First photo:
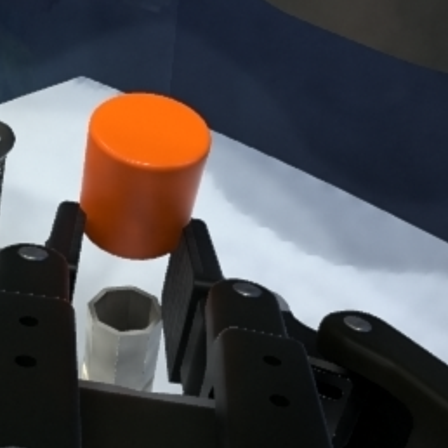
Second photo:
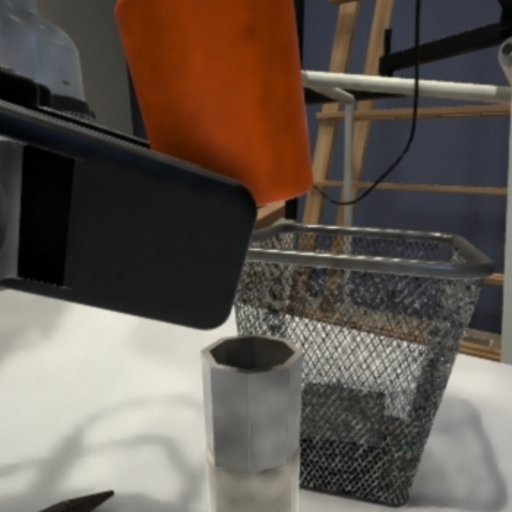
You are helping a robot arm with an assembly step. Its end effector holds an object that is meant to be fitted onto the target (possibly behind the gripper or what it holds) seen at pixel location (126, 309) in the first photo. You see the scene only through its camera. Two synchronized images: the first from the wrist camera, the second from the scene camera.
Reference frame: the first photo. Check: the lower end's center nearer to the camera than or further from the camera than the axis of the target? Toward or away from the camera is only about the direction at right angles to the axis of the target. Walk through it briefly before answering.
The first photo: lower end at (132, 221), target at (126, 309)
The second photo: lower end at (242, 199), target at (252, 351)
Let g be the gap along the axis, d the offset away from the first photo's camera, and s the offset to the right in the first photo
s ≈ -0.5 mm
In the first photo it looks 19.5 mm out along the axis: 0.75 g + 0.66 d = 19.5
In the second photo it looks -1.7 mm across the axis (right is positive): 1.0 d + 0.03 s = -1.7
Solving: g = 27.5 mm, d = -1.7 mm
Answer: nearer
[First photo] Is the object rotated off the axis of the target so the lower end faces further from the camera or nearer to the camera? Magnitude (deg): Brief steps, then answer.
If it were straight, the object would be seen about 56° from end-on
It's seen about 46° from end-on
Its top leans 56 - 46 = 10° nearer to the camera, so its lower end points further from the camera
Answer: 10° further
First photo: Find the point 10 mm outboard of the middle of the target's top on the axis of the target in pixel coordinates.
(129, 278)
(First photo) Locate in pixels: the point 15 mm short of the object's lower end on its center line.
(142, 170)
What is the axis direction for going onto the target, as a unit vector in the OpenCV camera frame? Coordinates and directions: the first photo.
[-0.02, 0.79, 0.61]
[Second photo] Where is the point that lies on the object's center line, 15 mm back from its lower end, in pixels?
(222, 96)
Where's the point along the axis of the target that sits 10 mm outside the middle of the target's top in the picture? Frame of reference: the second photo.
(252, 300)
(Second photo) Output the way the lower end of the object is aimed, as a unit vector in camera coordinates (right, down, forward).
[0.12, 0.89, 0.44]
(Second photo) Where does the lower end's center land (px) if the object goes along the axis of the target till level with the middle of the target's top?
(243, 350)
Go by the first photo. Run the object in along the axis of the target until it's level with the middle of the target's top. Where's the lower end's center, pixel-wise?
(123, 313)
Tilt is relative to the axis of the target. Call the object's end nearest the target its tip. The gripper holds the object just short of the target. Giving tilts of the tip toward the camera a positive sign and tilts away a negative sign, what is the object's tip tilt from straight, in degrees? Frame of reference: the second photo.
-5°
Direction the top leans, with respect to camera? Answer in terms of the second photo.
Toward the camera.
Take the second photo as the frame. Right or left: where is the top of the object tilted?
left
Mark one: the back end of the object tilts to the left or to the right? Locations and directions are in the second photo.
left
